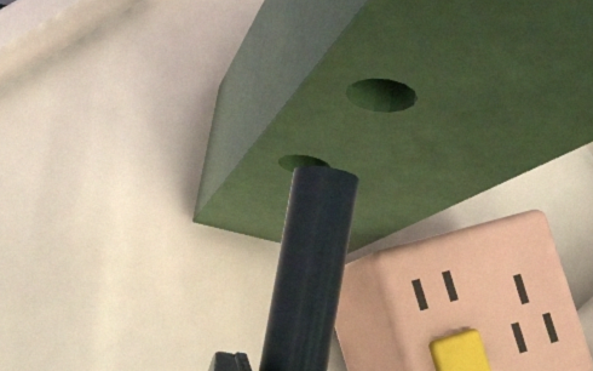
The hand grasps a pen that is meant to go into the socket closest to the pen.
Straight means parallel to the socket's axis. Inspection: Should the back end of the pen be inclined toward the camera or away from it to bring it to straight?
The back end should be inclined 7° toward the camera.
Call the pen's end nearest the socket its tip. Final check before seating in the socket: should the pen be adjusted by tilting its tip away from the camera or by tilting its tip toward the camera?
It should be adjusted by tilting its tip 7° away from the camera.
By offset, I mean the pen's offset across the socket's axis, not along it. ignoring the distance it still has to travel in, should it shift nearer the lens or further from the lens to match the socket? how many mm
further from the lens, 6.7 mm
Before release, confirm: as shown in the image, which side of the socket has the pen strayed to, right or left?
Left
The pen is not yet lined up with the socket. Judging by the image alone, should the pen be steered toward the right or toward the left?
Toward the right
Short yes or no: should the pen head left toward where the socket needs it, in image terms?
No
